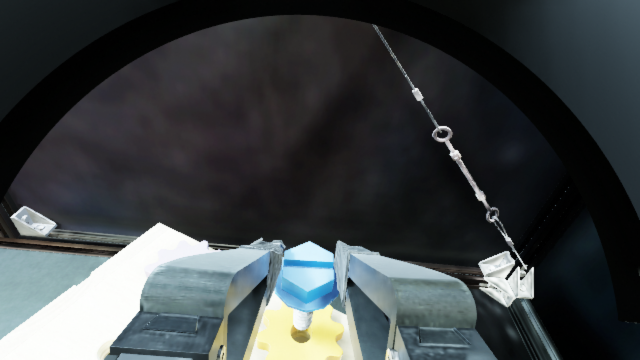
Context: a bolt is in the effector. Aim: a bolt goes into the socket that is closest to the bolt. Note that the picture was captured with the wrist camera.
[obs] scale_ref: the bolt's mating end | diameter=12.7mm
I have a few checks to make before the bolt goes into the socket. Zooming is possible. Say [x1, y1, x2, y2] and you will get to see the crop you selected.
[250, 250, 360, 360]
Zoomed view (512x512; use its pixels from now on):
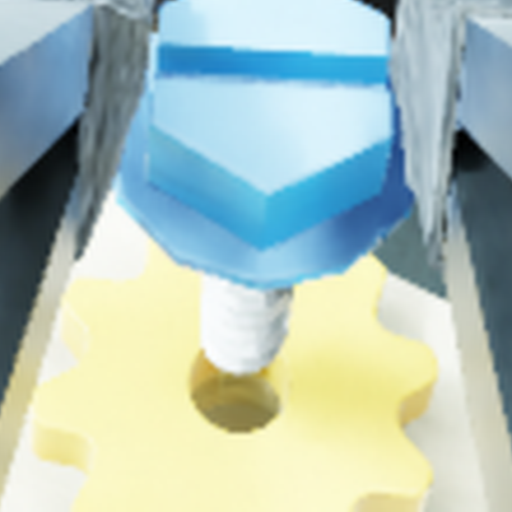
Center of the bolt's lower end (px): (244, 328)
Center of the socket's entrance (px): (239, 381)
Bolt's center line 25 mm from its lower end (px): (255, 231)

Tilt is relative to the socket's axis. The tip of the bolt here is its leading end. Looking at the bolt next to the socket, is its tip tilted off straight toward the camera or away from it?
Its tip is tilted off away from the camera.

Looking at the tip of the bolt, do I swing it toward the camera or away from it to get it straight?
Toward
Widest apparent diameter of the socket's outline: 103 px
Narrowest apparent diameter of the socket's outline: 99 px
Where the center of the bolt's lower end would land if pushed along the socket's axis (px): (236, 380)
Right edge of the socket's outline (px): (290, 389)

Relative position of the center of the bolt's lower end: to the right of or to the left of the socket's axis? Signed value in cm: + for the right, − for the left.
-0.05
